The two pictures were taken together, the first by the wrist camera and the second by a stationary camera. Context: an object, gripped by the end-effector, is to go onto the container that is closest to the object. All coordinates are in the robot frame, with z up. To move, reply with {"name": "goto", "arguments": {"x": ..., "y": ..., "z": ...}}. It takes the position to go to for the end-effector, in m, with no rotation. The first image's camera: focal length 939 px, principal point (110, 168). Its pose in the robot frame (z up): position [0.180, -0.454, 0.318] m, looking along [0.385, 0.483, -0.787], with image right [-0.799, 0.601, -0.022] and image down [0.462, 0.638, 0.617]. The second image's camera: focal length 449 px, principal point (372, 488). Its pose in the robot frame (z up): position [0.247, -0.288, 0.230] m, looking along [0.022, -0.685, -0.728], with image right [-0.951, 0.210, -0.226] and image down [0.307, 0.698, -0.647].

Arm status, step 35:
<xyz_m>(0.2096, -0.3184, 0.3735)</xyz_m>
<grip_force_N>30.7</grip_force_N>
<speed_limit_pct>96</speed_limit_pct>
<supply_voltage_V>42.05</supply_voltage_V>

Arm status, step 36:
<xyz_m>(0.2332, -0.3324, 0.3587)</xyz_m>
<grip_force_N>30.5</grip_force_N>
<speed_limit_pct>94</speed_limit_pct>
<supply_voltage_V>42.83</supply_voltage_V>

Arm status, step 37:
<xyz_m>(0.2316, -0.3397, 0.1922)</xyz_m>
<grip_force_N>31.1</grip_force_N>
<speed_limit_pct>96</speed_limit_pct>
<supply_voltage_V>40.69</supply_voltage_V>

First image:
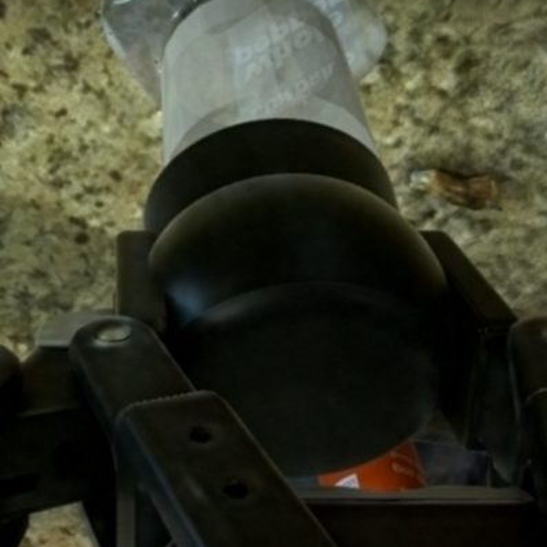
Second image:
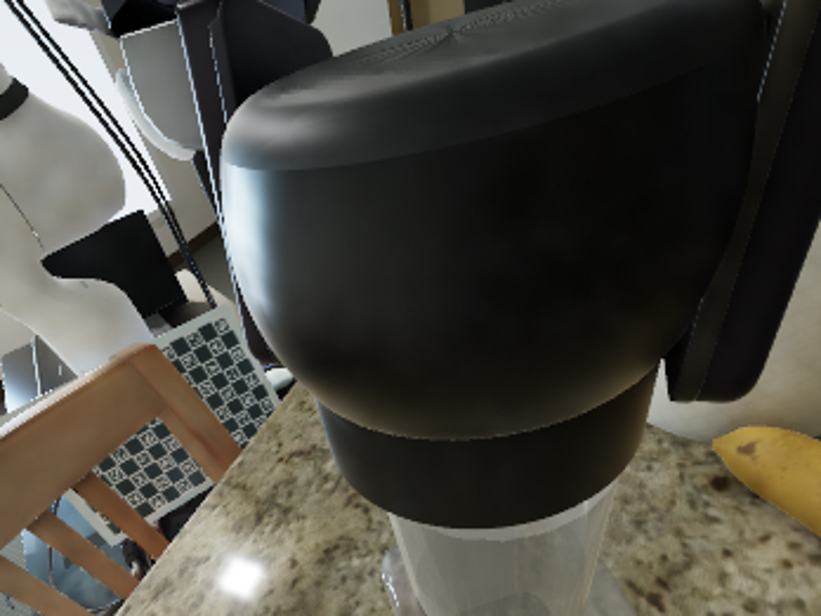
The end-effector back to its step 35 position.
{"name": "goto", "arguments": {"x": 0.2096, "y": -0.3184, "z": 0.3735}}
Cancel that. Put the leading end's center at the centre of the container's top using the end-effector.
{"name": "goto", "arguments": {"x": 0.2290, "y": -0.3406, "z": 0.1831}}
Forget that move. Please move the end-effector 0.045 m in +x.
{"name": "goto", "arguments": {"x": 0.2766, "y": -0.3397, "z": 0.1922}}
